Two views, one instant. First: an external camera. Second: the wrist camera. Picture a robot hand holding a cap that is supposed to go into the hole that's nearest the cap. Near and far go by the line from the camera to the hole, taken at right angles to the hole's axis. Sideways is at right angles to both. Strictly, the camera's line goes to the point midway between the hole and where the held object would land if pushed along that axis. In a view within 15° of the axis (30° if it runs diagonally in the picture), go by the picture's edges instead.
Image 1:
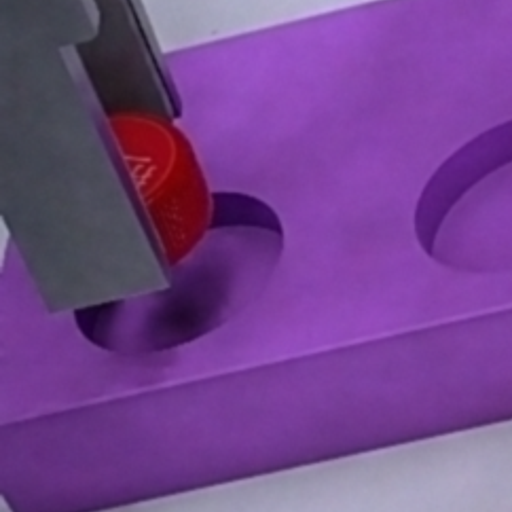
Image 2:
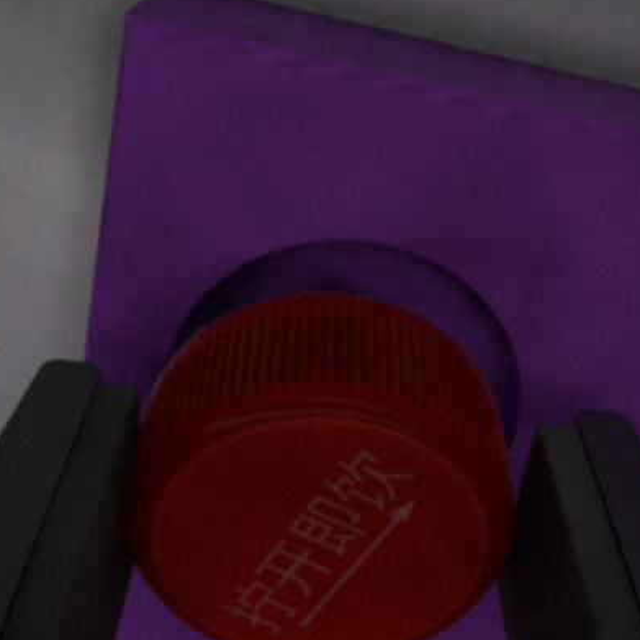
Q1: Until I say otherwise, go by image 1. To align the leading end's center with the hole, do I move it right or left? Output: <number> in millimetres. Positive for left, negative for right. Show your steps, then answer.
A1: Leading end at (120, 231), hole at (178, 271)
Gap along the axis ≈ 12.3 mm
Pushed straight in, it lands at (152, 287)
Its miss has a component of 30.2 px left
Scale that way ≈ 6.47 px/mm
Offset = 30.2 / 6.47 = 4.7 mm
Answer: -4.7

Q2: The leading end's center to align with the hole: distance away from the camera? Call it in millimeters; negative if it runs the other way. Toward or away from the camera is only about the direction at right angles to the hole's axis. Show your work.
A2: Image 1: leading end at (120, 231), hole at (178, 271)
Image 2: leading end at (323, 437), hole at (342, 406)
Let g be the gap along the axis, d the offset away from image 1's camera, and s the offset to the right in image 1
s ≈ -4.7 mm
In image 1 it looks 9.7 mm out along the axis: 0.8 g + 0.59 d = 9.7
In image 2 it looks -1.6 mm across the axis (right is positive): 0.97 d + 0.26 s = -1.6
Solving: g = 12.4 mm, d = -0.4 mm
Answer: 0.4
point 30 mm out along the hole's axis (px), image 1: (99, 132)
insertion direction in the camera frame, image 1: [0.32, 0.73, 0.60]
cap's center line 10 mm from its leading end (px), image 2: (321, 523)
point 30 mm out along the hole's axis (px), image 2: (338, 630)
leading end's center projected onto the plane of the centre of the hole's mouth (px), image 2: (327, 366)

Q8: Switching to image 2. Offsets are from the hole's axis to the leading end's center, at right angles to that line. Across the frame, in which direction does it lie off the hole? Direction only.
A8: left

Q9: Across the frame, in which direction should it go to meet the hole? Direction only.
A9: right
